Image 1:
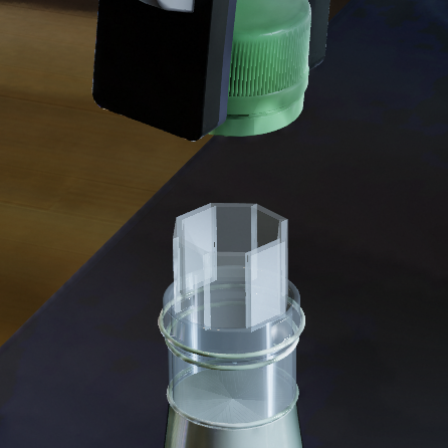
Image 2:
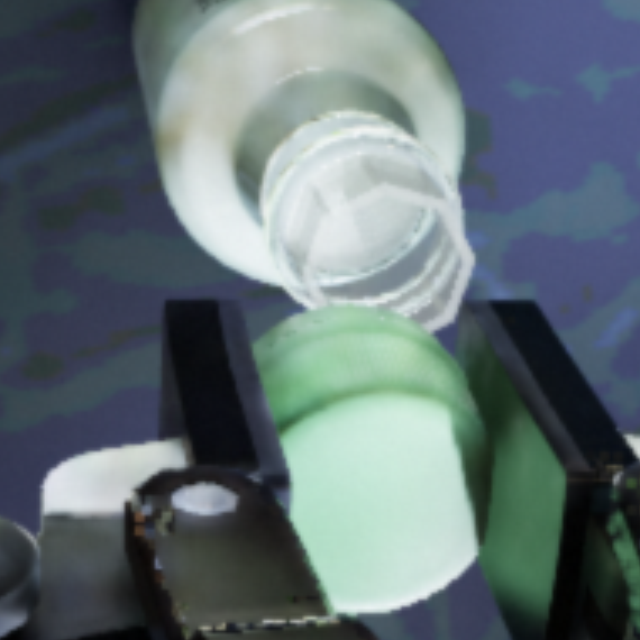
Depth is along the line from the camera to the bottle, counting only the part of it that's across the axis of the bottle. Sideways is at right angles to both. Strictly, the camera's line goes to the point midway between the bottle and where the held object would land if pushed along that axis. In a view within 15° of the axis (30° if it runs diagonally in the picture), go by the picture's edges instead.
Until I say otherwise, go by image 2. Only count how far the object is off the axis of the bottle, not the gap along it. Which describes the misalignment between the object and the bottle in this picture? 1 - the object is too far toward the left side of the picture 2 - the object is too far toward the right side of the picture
1

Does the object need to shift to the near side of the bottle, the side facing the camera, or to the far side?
near

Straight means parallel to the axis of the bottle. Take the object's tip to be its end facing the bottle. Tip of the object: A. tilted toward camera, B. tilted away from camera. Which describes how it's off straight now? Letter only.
A

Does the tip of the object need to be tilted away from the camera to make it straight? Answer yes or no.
yes

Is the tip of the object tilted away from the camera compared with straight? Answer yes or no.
no
